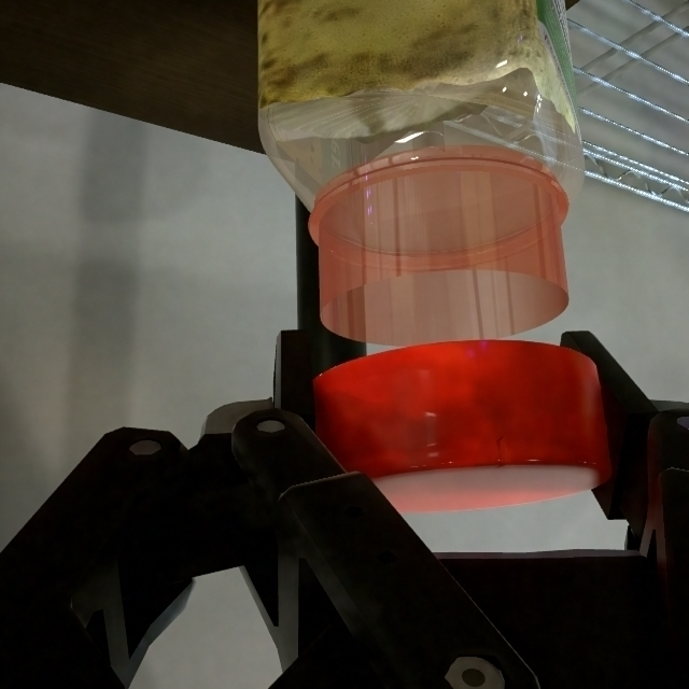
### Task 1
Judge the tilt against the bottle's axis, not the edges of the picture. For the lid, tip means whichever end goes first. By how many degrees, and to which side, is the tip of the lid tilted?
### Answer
2° to the left
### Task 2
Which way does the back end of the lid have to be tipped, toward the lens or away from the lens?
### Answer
Away from the lens
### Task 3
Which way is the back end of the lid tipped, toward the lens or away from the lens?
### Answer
Toward the lens
